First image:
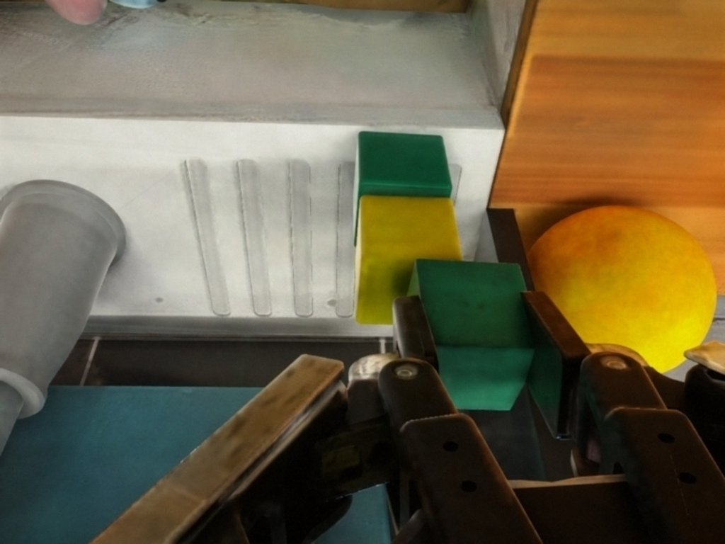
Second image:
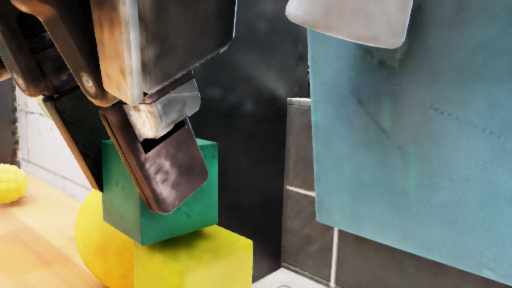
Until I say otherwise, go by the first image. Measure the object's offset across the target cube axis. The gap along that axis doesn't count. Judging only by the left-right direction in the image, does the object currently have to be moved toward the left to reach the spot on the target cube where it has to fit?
Yes

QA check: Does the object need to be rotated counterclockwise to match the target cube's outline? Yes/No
Yes

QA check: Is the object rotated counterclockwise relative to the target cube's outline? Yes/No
No

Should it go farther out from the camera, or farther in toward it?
Farther out from the camera, 1.1 mm.
